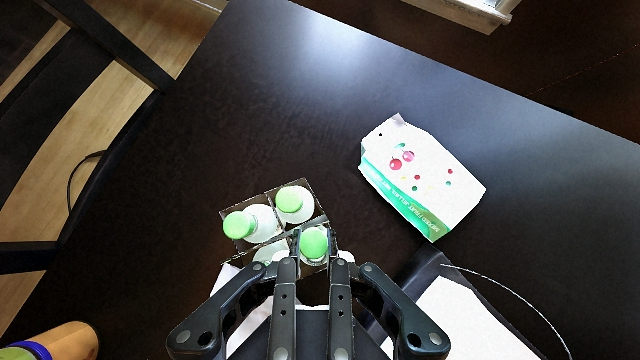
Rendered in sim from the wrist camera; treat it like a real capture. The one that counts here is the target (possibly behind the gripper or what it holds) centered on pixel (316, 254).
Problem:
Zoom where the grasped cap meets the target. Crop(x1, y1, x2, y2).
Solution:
crop(280, 190, 380, 290)
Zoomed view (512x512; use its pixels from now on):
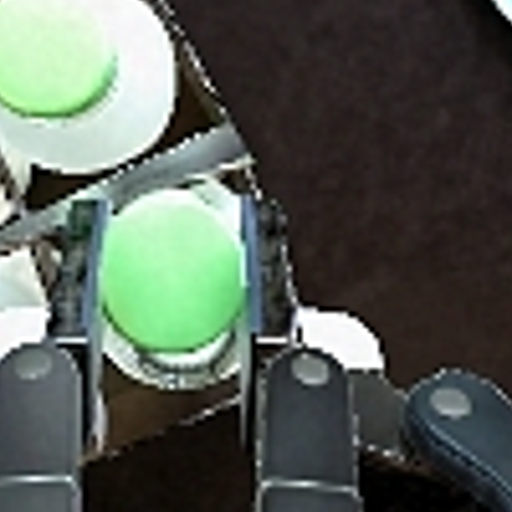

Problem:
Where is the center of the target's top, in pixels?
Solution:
[184, 332]

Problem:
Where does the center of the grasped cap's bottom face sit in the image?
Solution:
[172, 263]

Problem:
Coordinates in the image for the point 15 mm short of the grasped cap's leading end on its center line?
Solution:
[171, 272]

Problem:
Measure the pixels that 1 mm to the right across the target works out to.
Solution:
5.6

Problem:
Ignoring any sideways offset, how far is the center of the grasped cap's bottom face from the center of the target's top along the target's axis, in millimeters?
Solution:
Can't tell exactly from nearly end-on: probably 0 to 15 mm. A side view would settle it.

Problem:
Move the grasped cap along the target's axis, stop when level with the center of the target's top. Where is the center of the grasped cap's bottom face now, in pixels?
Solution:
[172, 261]

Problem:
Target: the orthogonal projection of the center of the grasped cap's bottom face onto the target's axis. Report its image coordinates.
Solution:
[184, 336]

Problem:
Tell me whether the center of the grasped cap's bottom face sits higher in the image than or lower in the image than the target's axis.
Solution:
Higher
